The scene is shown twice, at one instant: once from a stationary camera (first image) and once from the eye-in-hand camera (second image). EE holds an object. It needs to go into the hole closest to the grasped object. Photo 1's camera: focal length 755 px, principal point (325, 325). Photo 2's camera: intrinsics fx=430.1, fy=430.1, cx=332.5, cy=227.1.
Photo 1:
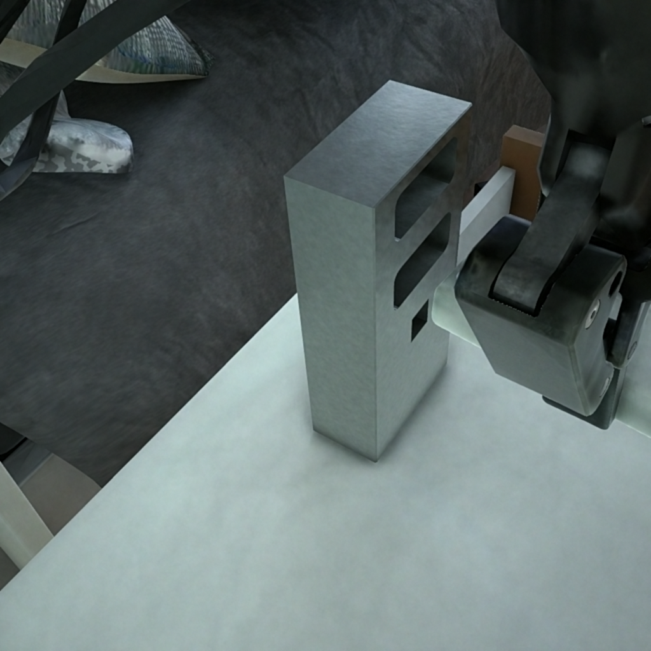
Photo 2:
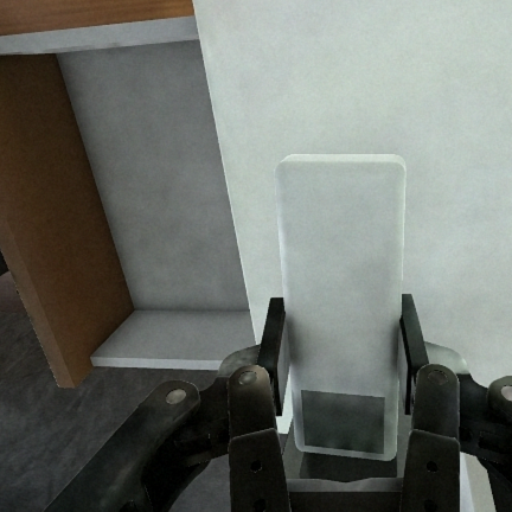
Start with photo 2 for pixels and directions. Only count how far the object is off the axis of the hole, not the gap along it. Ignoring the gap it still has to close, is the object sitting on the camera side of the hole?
Yes

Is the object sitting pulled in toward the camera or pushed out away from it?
Pulled in toward the camera, 1.8 mm.

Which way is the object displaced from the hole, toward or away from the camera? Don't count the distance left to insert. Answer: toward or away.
toward

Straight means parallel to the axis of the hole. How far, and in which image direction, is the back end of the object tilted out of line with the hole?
5° to the right
